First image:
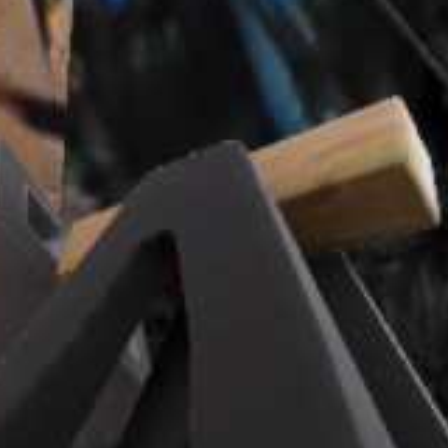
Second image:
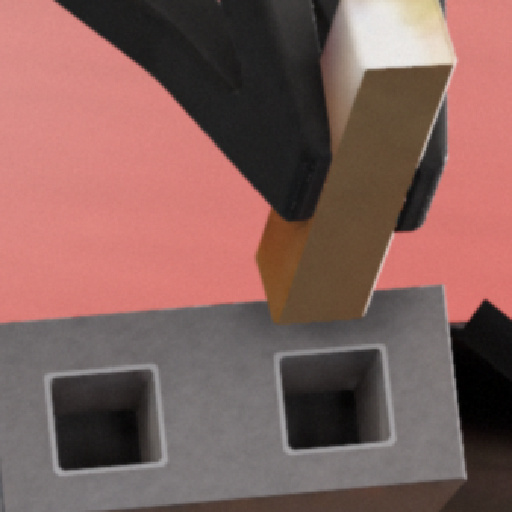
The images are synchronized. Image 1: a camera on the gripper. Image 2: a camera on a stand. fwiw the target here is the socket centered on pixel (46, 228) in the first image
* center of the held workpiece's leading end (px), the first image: [87, 267]
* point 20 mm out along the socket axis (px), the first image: [150, 173]
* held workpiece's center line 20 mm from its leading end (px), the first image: [196, 231]
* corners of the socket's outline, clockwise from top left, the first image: [26, 185], [63, 233], [66, 271], [26, 221]
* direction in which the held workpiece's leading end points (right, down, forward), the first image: [-0.78, 0.25, 0.58]
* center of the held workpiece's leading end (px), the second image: [308, 288]
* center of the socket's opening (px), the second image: [335, 399]
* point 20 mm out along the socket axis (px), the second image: [353, 370]
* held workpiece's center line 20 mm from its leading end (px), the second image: [344, 184]
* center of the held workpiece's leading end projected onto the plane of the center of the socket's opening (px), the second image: [303, 297]
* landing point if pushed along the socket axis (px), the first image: [55, 283]
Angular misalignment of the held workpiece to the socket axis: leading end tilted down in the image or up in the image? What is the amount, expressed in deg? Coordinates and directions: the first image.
up, 5.4 deg
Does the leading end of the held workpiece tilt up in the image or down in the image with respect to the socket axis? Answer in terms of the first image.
up
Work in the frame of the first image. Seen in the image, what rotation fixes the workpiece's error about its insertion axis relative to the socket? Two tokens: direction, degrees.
clockwise 3.3
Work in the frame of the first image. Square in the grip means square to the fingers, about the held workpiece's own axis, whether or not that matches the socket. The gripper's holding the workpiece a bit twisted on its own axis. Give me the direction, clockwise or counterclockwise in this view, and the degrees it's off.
Clockwise, 1.6°
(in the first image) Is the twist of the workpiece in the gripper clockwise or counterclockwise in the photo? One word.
clockwise
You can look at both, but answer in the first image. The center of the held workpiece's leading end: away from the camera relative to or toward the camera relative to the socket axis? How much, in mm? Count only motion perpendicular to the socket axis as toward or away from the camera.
toward, 8.9 mm
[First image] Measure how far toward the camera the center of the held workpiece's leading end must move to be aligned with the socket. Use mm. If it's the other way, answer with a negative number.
-8.9
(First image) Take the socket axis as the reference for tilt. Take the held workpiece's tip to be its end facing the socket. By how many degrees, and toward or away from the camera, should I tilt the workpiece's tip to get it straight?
25.8 degrees, toward the camera.
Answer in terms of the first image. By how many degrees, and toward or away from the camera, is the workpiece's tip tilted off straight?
25.8 degrees, away from the camera.
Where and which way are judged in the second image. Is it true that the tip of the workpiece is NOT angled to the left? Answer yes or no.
no
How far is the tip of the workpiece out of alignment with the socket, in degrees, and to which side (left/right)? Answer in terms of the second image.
6.4 degrees, left
